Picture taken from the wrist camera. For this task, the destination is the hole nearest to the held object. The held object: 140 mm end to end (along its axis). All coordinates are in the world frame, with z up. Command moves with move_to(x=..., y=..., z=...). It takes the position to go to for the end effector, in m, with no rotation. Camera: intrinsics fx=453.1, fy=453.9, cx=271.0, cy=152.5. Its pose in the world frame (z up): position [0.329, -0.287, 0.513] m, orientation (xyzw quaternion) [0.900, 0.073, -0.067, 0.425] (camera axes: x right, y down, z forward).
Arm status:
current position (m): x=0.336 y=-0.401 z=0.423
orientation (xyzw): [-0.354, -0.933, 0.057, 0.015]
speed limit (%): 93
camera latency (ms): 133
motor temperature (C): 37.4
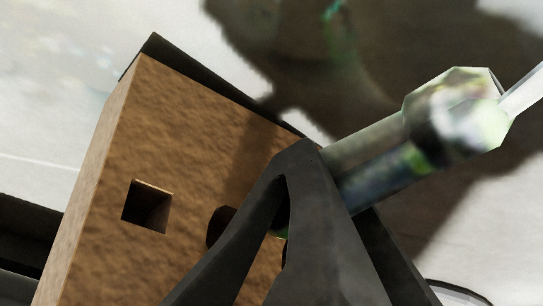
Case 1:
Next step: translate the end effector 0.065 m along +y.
move_to(x=0.336, y=-0.336, z=0.423)
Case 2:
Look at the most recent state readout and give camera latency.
133 ms
